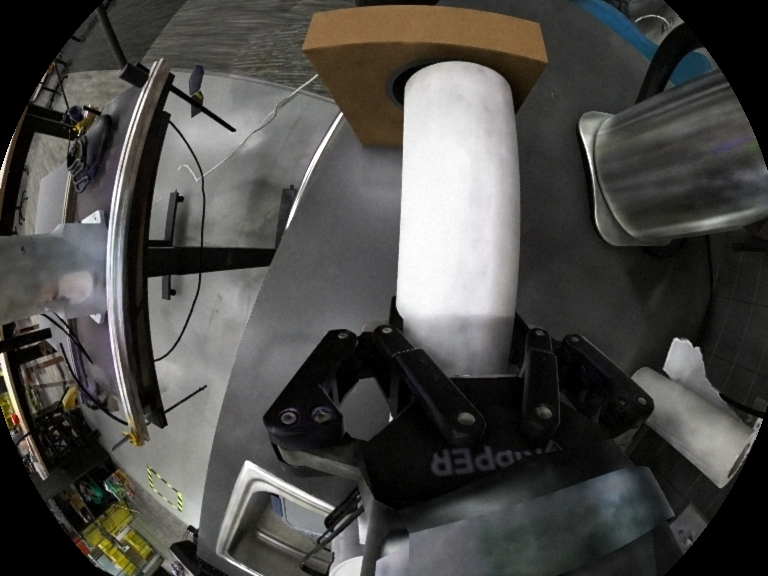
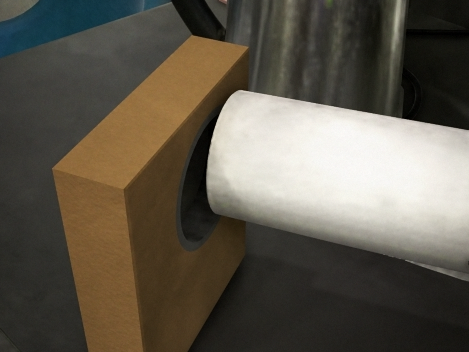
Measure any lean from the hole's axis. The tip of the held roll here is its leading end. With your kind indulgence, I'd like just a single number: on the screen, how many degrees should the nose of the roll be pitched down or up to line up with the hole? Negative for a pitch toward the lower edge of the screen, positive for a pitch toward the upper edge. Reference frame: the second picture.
+3°

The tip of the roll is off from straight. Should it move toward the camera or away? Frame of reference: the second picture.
away

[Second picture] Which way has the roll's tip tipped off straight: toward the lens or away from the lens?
Toward the lens, by 2°.

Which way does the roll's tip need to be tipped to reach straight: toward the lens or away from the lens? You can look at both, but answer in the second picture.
Away from the lens, by 2°.

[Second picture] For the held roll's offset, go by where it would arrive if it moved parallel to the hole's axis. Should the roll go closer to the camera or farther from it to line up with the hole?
Farther

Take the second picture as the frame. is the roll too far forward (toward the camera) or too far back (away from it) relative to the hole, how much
too far forward, 3.3 mm

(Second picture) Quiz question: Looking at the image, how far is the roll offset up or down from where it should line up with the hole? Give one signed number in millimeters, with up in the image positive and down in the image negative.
+15.6 mm
